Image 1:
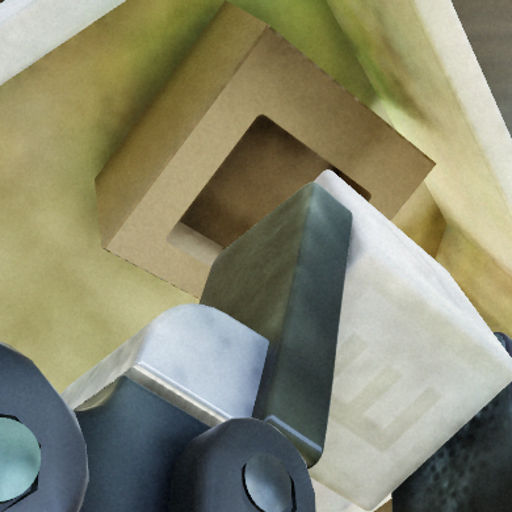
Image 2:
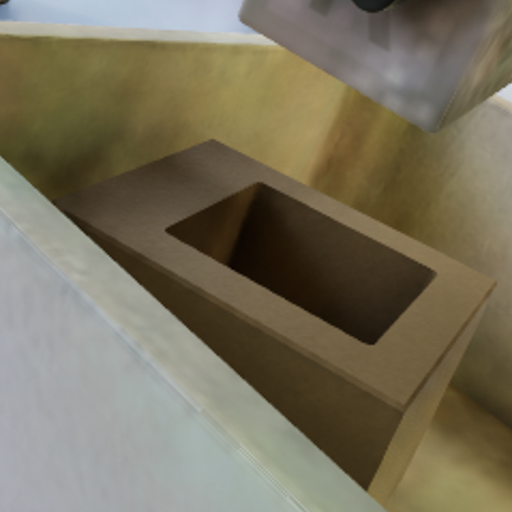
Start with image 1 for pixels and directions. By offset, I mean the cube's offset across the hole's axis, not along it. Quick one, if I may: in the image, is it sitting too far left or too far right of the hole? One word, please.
right
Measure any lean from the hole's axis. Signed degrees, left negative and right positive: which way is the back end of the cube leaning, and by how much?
-9°
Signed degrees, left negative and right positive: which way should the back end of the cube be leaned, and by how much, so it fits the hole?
+9°
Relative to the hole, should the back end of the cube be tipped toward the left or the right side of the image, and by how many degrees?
Toward the right side, 9 degrees
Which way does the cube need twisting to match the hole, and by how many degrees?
Counterclockwise, 4°
